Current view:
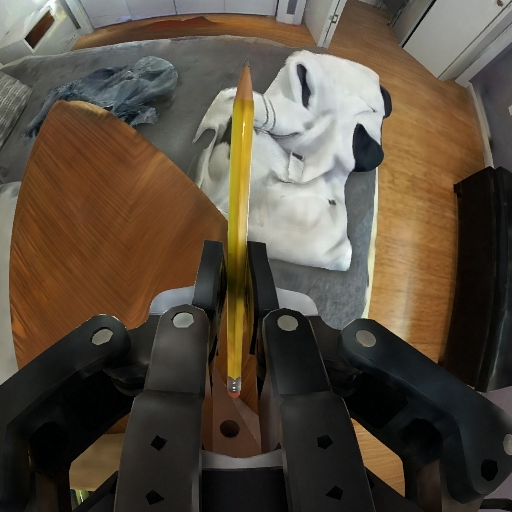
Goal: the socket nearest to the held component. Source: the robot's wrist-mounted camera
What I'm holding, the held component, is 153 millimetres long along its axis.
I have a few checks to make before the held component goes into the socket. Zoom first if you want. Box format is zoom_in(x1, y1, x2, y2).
zoom_in(180, 340, 290, 450)
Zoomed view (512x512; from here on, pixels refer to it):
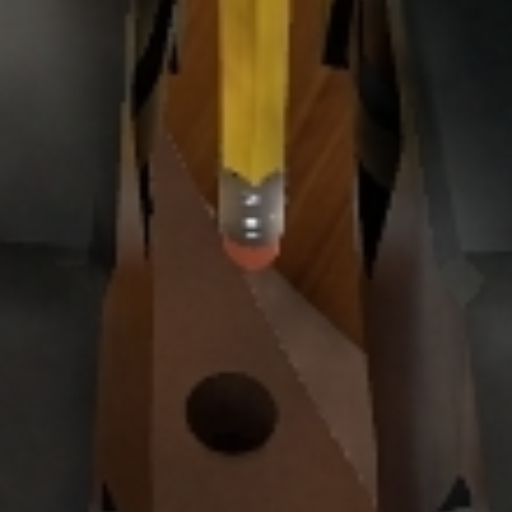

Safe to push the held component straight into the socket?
No. Move the held component 2.3 mm left and 5.9 mm toward the camera. Then slide it straight in.

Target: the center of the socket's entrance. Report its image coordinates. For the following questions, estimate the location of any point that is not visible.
[231, 412]

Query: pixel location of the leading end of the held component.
[251, 248]

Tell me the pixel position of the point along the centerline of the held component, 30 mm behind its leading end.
[254, 88]

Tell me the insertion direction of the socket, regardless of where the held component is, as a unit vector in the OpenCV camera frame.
[-0.07, 0.90, 0.42]

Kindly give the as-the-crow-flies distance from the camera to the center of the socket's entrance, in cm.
17.8 cm

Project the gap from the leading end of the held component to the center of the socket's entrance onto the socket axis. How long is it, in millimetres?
33.6 mm

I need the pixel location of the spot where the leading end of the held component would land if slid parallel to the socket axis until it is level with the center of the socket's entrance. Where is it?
[248, 377]

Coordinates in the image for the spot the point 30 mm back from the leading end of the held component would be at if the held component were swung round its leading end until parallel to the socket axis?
[256, 86]
